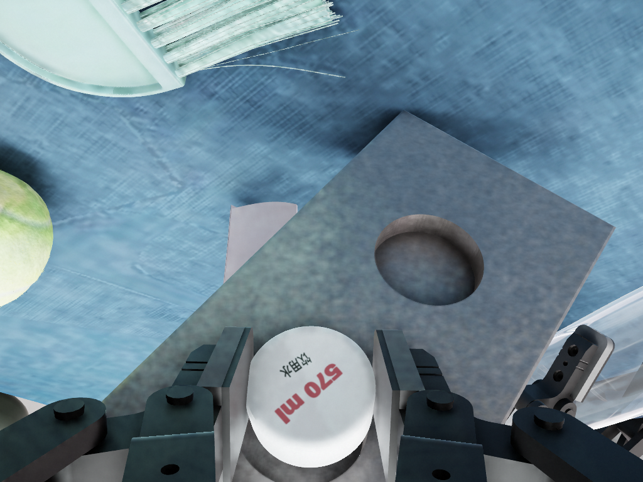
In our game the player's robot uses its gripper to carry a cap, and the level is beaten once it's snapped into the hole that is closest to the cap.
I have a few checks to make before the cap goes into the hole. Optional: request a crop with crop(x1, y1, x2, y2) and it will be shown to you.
crop(90, 192, 380, 482)
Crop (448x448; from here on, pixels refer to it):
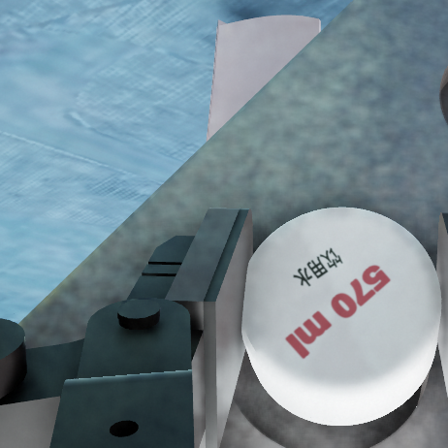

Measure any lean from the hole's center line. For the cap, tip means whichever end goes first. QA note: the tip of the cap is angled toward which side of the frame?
Right

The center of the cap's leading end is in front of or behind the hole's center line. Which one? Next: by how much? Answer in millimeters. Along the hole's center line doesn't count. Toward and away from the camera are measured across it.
1 mm behind

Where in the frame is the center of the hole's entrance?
(327, 348)

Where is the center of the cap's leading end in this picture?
(342, 333)

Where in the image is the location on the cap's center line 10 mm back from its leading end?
(340, 311)

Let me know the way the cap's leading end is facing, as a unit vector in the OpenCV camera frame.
[0.03, 0.58, 0.81]

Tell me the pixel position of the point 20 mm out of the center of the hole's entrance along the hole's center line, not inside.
(335, 306)
